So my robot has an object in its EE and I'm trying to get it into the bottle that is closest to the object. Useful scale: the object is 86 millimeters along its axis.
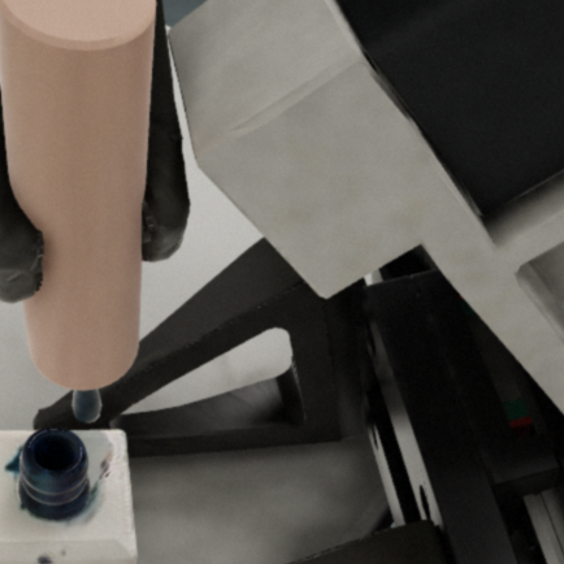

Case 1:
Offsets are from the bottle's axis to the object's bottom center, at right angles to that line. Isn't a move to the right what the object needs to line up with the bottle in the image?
No

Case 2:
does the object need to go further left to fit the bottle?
yes

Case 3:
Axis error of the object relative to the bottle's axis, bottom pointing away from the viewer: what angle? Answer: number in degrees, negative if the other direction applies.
13

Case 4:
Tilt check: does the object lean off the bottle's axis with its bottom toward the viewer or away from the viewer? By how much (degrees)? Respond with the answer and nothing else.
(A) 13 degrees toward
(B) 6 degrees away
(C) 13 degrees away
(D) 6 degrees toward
C
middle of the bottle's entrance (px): (54, 450)
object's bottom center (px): (87, 413)
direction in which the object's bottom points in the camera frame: [-0.14, 0.44, 0.89]
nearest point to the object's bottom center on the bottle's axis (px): (54, 416)
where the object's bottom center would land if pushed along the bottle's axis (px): (85, 448)
